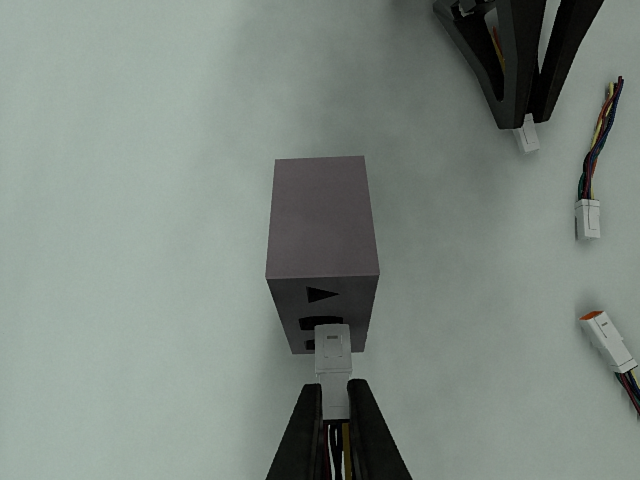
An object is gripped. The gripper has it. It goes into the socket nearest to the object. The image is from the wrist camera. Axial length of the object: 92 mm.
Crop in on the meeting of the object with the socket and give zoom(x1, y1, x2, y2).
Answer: zoom(240, 280, 420, 460)
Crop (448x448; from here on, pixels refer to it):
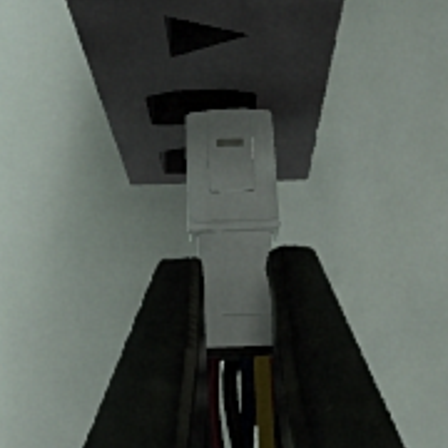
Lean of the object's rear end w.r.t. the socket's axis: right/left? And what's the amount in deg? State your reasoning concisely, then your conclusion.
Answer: Leading end at [228, 119]
30 mm back along its center line: [241, 390]
If it were straight, that would be at [239, 390]
The difference has a component of 2.7 px right
At about 9.32 px/mm, that's 2.7 / 9.32 = 0.3 mm
Its rear end leans asin(0.3 / 30) = 1° that way, so its leading end points left
Final answer: right, 1°
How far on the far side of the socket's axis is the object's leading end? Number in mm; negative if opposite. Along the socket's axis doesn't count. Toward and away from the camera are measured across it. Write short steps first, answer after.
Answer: Leading end at [228, 119], socket at [202, 108]
Gap along the axis ≈ 0.4 mm
Pushed straight in, it lands at [228, 117]
Its miss has a component of 9.8 px farther from the camera
Scale that way ≈ 2.96 px/mm
Offset = 9.8 / 2.96 = 3.3 mm
Final answer: 3.3
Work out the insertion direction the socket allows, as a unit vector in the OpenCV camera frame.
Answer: [-0.02, -0.82, 0.57]
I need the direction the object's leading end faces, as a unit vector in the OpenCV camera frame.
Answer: [-0.03, -0.83, 0.56]
